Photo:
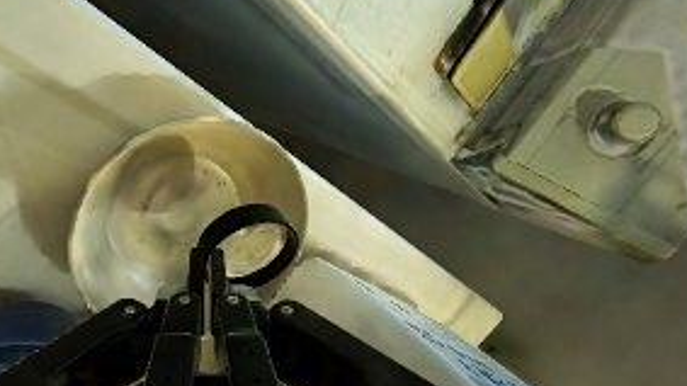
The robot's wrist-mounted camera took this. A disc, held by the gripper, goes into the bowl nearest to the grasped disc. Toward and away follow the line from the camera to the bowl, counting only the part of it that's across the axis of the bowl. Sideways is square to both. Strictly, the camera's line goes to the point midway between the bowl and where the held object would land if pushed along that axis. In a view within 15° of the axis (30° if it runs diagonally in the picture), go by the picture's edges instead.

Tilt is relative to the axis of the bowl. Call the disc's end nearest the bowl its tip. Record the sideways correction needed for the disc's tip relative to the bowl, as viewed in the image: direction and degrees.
Left, 9.8°
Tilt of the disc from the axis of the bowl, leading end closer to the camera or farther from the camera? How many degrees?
14.6 deg closer
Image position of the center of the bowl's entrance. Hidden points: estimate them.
(200, 245)
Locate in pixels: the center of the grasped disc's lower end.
(242, 241)
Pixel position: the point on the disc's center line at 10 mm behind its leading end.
(249, 255)
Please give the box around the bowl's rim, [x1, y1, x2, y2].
[74, 122, 305, 340]
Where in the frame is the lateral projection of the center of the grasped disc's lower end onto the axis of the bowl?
(215, 267)
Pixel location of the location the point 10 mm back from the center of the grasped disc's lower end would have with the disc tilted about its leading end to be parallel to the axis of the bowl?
(250, 250)
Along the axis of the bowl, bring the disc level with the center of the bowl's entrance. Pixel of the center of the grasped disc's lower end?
(224, 222)
